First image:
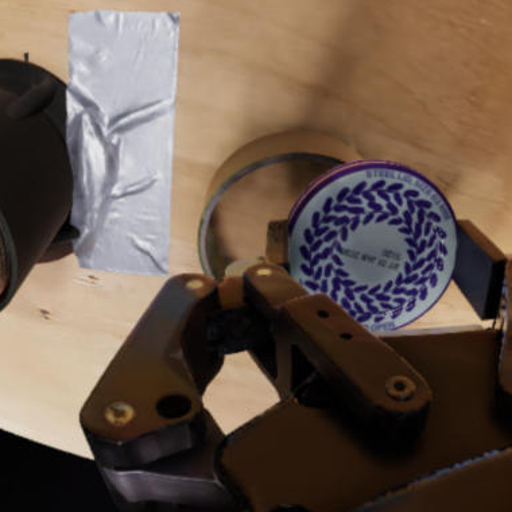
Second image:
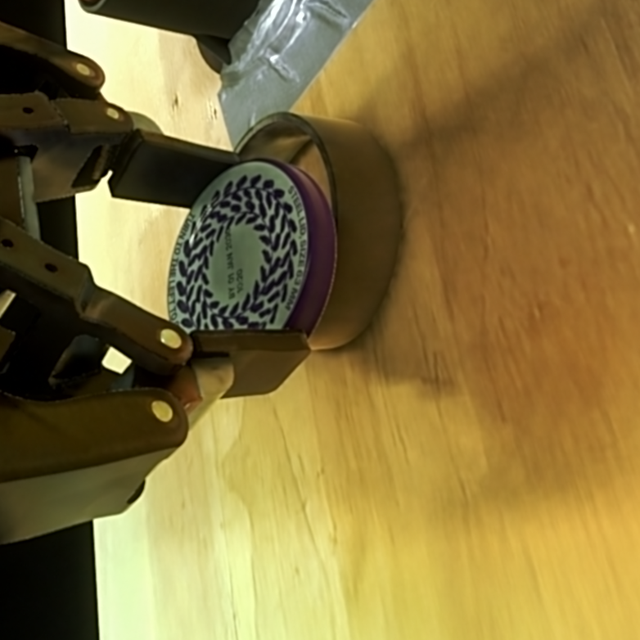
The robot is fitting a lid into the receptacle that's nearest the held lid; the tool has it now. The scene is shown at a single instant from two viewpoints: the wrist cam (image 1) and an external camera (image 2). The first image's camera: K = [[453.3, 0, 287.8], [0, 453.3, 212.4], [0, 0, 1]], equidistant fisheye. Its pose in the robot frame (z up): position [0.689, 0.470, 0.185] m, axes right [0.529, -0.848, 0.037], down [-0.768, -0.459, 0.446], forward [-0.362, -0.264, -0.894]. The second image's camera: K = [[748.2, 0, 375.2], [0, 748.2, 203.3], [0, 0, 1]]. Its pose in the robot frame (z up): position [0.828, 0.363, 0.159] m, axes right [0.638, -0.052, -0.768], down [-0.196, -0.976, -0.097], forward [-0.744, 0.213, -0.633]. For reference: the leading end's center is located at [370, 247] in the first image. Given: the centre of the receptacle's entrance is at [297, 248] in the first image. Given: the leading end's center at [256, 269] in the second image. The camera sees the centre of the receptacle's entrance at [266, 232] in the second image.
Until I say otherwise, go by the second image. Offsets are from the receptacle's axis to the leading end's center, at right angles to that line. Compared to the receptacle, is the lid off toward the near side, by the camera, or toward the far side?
Toward the near side, 25.8 mm.
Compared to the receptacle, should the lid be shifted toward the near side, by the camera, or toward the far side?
Toward the far side, 25.8 mm.
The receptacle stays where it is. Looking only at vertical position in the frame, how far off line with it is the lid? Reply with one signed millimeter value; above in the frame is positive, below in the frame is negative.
-12.1 mm
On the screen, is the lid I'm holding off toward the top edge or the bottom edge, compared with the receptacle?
bottom
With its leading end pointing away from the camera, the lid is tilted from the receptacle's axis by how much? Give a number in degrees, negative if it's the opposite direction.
9
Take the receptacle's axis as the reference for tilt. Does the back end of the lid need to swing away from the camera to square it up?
Yes
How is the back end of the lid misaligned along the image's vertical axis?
Tilted up
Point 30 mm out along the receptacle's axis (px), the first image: [301, 291]
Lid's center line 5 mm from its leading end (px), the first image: [373, 251]
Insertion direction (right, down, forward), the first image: [-0.04, -0.45, 0.89]
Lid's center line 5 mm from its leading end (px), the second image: [243, 266]
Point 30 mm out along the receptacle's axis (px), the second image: [185, 225]
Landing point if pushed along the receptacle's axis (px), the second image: [306, 272]
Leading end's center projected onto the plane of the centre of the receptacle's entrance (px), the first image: [362, 224]
